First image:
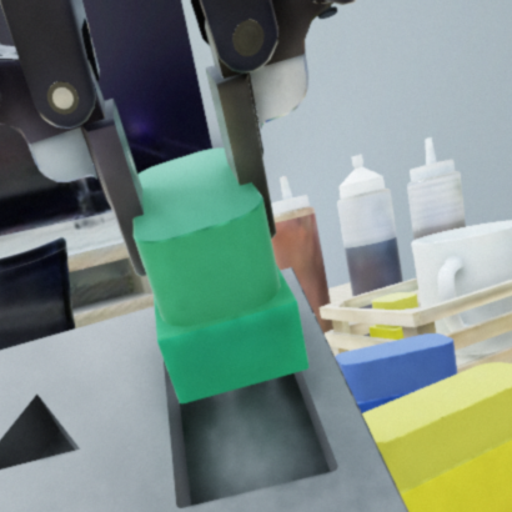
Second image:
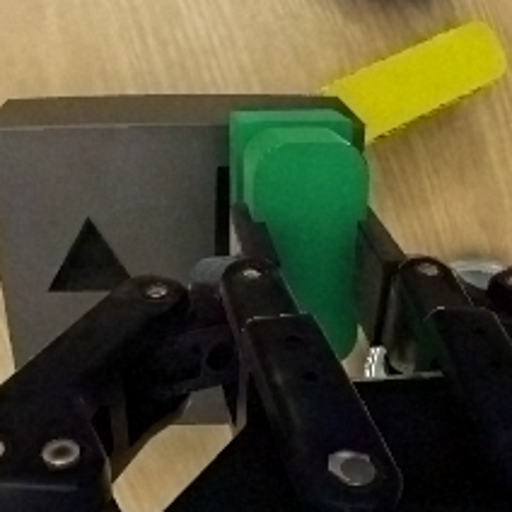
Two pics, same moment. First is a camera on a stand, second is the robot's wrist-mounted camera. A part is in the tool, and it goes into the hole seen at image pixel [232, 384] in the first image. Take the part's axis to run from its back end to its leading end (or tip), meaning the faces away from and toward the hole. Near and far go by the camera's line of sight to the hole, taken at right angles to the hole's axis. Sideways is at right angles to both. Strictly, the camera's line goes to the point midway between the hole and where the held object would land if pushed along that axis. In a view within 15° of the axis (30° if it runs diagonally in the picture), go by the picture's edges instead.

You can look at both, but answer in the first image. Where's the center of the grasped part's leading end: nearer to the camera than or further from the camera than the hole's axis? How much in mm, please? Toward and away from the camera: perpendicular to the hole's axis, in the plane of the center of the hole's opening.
20 mm further
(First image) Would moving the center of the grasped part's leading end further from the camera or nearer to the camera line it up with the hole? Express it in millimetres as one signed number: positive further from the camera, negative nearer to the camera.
-20
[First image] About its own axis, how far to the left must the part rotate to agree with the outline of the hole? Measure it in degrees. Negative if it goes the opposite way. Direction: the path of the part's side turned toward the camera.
1.6
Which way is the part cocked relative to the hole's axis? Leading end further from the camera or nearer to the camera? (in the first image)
Nearer
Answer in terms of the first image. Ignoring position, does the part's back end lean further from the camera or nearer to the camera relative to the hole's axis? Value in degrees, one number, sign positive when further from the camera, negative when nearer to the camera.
5.9
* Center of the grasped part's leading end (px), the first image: x=224, y=321
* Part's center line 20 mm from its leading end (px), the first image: x=206, y=257
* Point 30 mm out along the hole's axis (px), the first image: x=204, y=290
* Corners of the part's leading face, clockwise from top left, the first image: x=164, y=288, x=256, y=260, x=310, y=368, x=179, y=405
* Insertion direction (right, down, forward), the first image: [0.27, 0.73, 0.62]
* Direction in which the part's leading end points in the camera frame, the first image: [0.27, 0.79, 0.54]
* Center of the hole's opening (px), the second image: x=269, y=265
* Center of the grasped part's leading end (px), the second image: x=282, y=215
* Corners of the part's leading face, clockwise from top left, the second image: x=229, y=111, x=337, y=109, x=328, y=307, x=231, y=312
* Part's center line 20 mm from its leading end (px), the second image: x=295, y=237
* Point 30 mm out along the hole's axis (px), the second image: x=283, y=315
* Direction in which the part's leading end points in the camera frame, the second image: [-0.01, -0.38, 0.93]
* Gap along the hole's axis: 6 mm
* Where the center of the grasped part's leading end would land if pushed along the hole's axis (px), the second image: x=280, y=207
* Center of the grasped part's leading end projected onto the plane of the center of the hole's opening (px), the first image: x=228, y=336
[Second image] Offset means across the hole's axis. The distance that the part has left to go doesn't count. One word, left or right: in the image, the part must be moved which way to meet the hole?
left
